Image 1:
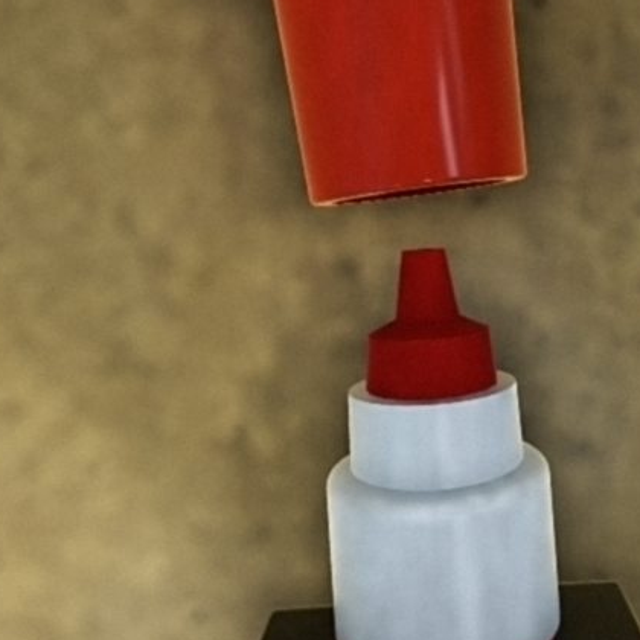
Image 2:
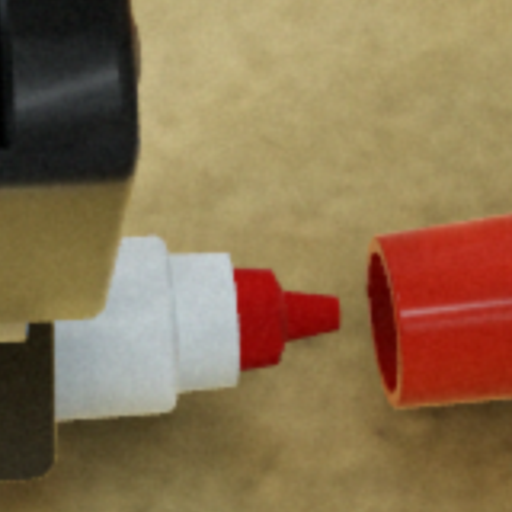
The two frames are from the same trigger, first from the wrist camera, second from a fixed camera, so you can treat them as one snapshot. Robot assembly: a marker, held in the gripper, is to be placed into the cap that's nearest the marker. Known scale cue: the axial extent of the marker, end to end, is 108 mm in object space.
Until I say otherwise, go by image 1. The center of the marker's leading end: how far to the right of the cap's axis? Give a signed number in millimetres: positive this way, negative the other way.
0
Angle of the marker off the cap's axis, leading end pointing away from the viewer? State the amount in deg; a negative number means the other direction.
1
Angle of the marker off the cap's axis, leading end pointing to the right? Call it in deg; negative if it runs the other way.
4
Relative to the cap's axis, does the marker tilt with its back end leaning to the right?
No
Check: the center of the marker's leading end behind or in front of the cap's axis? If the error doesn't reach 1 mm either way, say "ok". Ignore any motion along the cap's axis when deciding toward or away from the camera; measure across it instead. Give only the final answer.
In front
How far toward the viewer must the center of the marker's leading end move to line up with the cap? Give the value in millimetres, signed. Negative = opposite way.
-2
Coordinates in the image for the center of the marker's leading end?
[423, 249]
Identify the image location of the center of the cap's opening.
[419, 191]
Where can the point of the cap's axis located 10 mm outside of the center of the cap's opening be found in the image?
[437, 321]
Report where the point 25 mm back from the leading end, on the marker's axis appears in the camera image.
[445, 584]
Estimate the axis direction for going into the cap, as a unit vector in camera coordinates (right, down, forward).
[-0.13, -0.99, -0.04]
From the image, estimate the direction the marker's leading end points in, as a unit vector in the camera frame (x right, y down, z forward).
[-0.07, -1.00, -0.02]
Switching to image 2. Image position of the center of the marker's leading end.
[338, 313]
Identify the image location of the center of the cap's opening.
[383, 322]
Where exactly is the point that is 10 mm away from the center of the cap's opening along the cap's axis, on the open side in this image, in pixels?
[278, 335]
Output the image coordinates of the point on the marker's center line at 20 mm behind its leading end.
[123, 326]
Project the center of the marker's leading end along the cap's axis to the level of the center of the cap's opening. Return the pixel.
[383, 307]
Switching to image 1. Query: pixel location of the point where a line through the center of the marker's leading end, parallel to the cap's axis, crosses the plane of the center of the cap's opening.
[415, 191]
